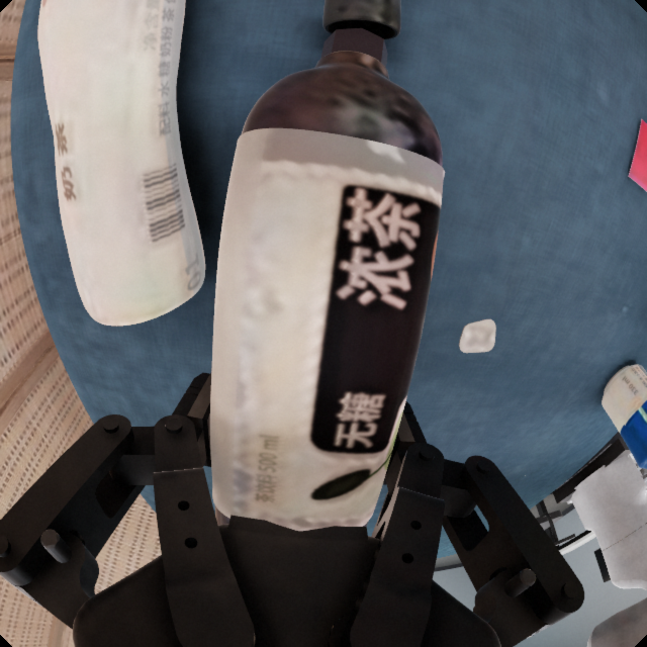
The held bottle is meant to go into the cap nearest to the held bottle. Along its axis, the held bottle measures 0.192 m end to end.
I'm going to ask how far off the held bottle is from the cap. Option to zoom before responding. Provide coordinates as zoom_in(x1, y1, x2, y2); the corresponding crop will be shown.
zoom_in(200, 0, 490, 290)
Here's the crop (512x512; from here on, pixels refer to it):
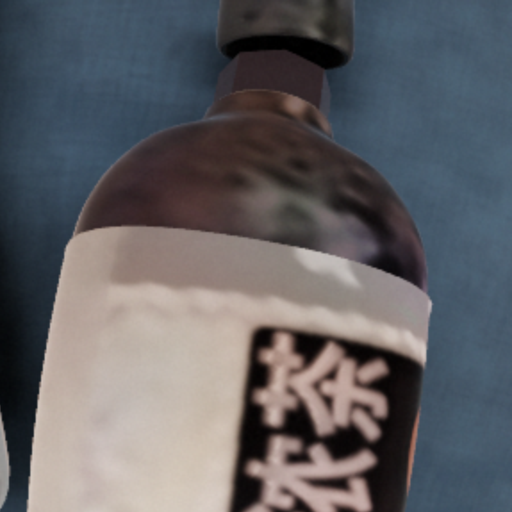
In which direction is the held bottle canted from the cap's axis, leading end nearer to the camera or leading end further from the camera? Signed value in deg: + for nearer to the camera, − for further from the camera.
-24
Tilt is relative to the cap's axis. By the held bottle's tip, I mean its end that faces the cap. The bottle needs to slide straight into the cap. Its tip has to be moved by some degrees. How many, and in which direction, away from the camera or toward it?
24 degrees, toward the camera.
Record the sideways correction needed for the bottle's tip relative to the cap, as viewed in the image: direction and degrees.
Left, 4°
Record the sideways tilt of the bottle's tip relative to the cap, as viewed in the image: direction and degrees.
Right, 4°
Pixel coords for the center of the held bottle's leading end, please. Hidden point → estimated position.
[275, 82]
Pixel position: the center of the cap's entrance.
[284, 53]
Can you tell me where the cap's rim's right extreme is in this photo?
[344, 60]
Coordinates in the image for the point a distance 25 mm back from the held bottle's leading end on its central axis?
[261, 174]
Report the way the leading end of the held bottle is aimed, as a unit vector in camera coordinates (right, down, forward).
[0.14, -0.97, -0.20]
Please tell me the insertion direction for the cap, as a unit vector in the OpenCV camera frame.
[0.05, -0.82, -0.57]
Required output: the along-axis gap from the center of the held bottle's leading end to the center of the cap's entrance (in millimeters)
7.3 mm
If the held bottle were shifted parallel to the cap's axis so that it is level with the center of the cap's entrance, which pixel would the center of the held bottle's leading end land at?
[277, 53]
